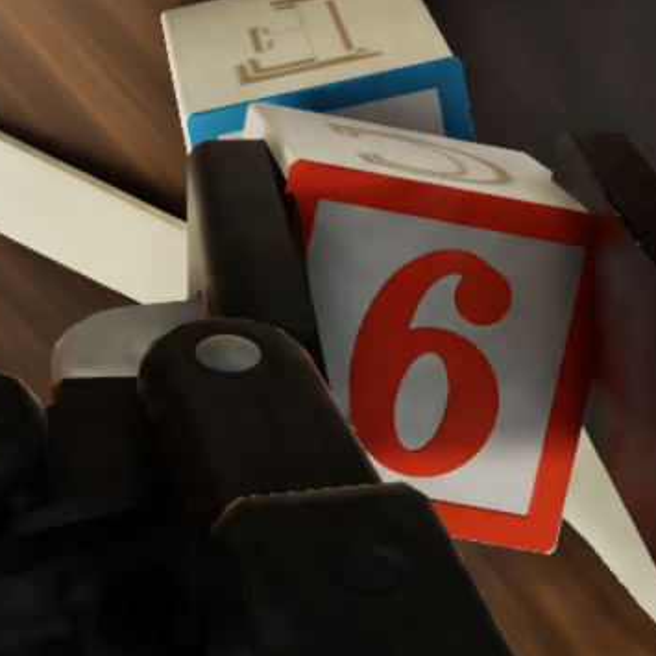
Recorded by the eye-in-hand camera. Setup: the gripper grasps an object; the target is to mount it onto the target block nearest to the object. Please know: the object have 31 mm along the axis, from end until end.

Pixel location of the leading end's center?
(359, 268)
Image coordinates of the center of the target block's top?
(343, 210)
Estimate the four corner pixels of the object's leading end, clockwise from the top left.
(248, 98), (528, 151), (468, 435), (191, 384)
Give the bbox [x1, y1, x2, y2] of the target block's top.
[176, 56, 504, 356]
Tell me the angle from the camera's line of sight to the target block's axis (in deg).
28
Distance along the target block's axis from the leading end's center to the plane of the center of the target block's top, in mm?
8 mm
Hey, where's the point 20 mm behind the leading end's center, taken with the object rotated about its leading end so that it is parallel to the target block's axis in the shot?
(395, 375)
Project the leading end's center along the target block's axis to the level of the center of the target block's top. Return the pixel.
(347, 233)
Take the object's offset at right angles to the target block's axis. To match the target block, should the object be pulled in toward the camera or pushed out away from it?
Pulled in
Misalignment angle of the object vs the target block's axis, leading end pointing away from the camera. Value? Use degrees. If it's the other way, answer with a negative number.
13
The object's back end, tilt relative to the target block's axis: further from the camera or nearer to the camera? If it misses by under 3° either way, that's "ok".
nearer
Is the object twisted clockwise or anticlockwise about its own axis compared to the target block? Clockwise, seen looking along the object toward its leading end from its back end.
clockwise
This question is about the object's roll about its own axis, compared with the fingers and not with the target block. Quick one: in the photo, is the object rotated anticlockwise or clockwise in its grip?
It's rotated clockwise in its grip.
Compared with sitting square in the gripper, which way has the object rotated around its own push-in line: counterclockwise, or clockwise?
It has rotated clockwise, by 11 degrees.
